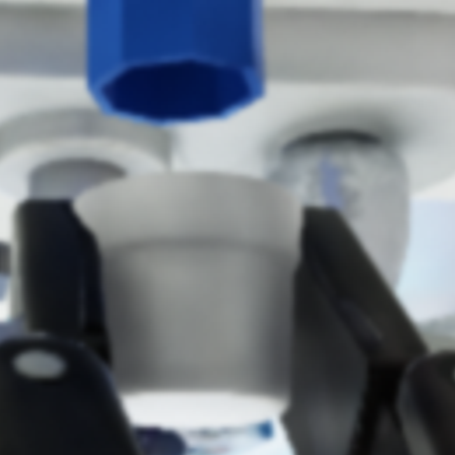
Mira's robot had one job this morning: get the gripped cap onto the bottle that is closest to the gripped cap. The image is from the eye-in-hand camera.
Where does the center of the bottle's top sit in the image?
(175, 92)

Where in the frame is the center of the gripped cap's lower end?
(183, 209)

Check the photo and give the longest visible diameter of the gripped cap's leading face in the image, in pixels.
232

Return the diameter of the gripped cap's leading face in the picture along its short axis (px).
74

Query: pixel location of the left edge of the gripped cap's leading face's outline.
(69, 211)

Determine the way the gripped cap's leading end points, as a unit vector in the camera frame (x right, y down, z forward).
[0.05, -0.95, 0.31]

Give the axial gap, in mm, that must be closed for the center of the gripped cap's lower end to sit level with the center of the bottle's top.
13.6 mm

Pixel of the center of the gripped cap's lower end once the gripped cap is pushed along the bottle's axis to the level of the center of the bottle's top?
(180, 97)

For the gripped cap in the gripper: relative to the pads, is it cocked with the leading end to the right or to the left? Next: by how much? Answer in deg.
0.5° right

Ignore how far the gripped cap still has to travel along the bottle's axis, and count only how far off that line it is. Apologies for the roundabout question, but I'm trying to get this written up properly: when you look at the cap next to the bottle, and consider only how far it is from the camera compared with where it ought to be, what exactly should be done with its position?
Move it closer to the camera

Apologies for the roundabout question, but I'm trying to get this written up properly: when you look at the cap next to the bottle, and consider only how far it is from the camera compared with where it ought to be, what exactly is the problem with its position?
It's too far from the camera
